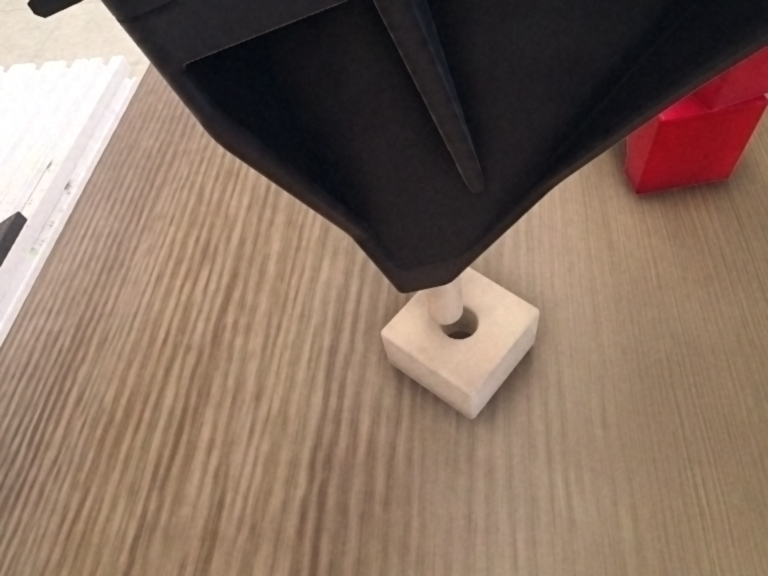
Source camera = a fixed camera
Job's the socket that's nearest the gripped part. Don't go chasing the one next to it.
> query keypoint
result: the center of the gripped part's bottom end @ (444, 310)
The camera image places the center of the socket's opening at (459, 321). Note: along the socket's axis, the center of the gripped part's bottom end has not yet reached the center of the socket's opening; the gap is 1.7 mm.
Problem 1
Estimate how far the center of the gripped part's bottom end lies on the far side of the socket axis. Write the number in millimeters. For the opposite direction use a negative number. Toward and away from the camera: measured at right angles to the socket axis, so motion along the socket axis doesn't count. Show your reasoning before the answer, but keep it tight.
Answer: Bottom at (444, 310), socket at (459, 321)
Gap along the axis ≈ 1.7 mm
Pushed straight in, it lands at (445, 313)
Its miss has a component of 8.9 px farther from the camera
Scale that way ≈ 3.39 px/mm
Offset = 8.9 / 3.39 = 2.6 mm
Answer: +2.6
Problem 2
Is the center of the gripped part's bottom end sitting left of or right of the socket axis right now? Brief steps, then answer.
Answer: Bottom at (444, 310), socket at (459, 321)
Gap along the axis ≈ 1.7 mm
Pushed straight in, it lands at (445, 313)
Its miss has a component of 13.2 px left
Scale that way ≈ 3.97 px/mm
Offset = 13.2 / 3.97 = 3.3 mm
Answer: Left
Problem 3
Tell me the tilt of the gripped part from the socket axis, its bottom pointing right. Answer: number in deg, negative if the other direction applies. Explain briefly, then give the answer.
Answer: Bottom at (444, 310)
10 mm back along its center line: (443, 287)
If it were straight, that would be at (443, 288)
The difference has a component of 0.3 px right
At about 4.23 px/mm, that's 0.3 / 4.23 = 0.1 mm
Its top leans asin(0.1 / 10) = 1° that way, so its bottom points left
Answer: -1
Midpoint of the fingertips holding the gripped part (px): (425, 264)
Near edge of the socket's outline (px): (460, 338)
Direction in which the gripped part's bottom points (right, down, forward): [0.13, 0.56, 0.82]
